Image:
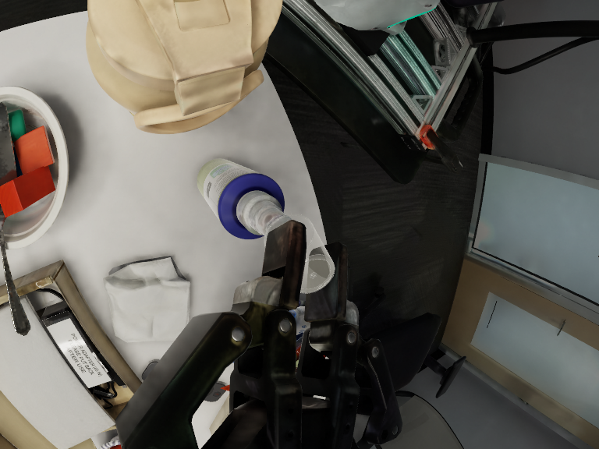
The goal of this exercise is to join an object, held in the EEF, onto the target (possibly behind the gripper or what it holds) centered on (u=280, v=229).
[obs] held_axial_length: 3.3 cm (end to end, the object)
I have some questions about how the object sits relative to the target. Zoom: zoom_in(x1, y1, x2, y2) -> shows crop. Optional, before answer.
zoom_in(200, 180, 330, 310)
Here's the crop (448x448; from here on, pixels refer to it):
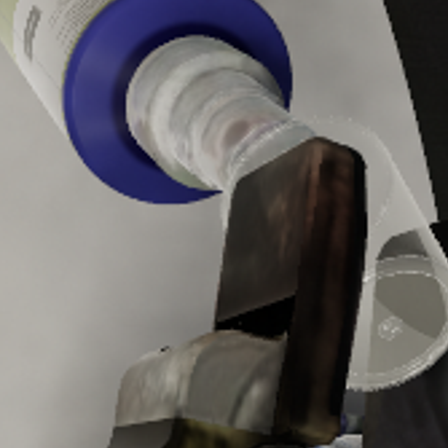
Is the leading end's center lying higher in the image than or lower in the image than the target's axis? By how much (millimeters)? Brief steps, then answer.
Leading end at [308, 195], target at [279, 171]
Gap along the axis ≈ 15.3 mm
Pushed straight on, it lands at [269, 164]
Its miss has a component of 7.8 px up in the image
Scale that way ≈ 5.72 px/mm
Offset = 7.8 / 5.72 = 1.4 mm
=> Higher, 1.4 mm
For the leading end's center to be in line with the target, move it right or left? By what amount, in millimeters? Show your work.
Leading end at [308, 195], target at [279, 171]
Gap along the axis ≈ 15.3 mm
Pushed straight on, it lands at [269, 164]
Its miss has a component of 9.4 px left
Scale that way ≈ 5.67 px/mm
Offset = 9.4 / 5.67 = 1.7 mm
=> Right, 1.7 mm
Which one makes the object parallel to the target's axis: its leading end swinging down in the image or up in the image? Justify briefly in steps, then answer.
Leading end at [308, 195]
30 mm back along its center line: [383, 315]
If it were straight, that would be at [409, 273]
The difference has a component of 38.2 px down in the image
At about 7.0 px/mm, that's 38.2 / 7.0 = 5.5 mm
Its back end leans asin(5.5 / 30) = 11° that way, so its leading end points up in the image
=> Down
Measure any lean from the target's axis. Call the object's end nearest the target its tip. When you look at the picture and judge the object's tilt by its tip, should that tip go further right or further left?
The tip should go further left.
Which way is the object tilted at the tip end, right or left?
Right
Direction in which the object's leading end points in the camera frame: [-0.34, -0.47, 0.81]
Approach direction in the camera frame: [-0.45, -0.29, 0.84]
